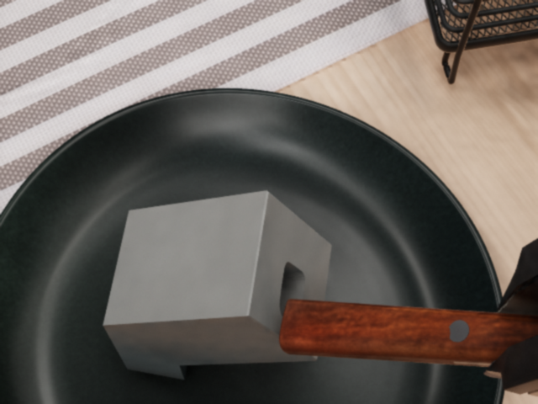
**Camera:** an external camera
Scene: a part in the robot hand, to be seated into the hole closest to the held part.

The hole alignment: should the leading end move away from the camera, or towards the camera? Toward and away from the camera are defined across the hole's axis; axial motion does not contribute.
away
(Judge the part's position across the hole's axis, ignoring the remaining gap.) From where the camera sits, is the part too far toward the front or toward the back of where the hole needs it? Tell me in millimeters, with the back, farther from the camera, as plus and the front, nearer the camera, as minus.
-12.5 mm
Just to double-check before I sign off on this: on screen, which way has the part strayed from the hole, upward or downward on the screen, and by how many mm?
Downward, 10.6 mm
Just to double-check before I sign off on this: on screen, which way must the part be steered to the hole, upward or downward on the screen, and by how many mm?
Upward, 10.6 mm
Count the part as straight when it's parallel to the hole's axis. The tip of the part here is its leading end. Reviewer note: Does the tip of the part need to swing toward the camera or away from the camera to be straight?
The tip needs to swing 3° toward the camera.
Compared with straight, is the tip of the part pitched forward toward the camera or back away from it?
The tip is pitched back away from the camera.
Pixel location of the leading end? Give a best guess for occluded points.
(288, 327)
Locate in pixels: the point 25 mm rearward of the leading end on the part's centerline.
(355, 331)
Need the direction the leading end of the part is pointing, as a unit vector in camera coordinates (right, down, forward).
[-0.81, 0.02, 0.58]
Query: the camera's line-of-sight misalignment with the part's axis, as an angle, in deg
56
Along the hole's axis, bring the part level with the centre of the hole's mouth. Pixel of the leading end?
(274, 327)
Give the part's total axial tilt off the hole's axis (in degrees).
6
